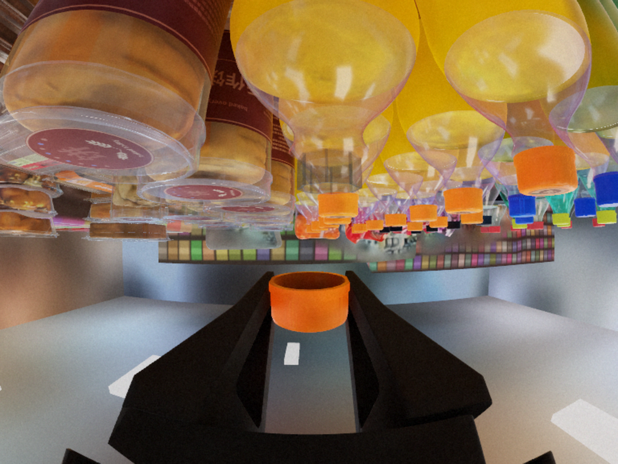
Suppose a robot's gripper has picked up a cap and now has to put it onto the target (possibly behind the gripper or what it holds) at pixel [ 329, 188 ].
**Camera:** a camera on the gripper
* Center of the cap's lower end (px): (309, 279)
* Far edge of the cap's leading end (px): (310, 271)
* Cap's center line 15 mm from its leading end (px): (309, 316)
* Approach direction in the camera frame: [0.00, -1.00, 0.04]
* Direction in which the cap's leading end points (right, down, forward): [-0.01, -1.00, -0.07]
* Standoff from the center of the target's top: 35.8 mm
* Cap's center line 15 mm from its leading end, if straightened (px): (309, 317)
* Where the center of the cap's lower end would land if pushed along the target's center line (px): (309, 187)
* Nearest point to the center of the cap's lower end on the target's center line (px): (329, 278)

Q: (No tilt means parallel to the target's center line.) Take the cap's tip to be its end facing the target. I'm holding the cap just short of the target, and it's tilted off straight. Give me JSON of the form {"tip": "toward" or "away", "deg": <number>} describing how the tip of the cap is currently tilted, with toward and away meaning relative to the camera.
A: {"tip": "toward", "deg": 6.0}

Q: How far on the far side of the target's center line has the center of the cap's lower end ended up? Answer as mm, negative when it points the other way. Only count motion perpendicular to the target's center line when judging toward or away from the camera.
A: -2.7

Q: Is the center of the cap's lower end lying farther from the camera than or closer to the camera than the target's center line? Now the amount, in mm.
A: Closer, 2.7 mm
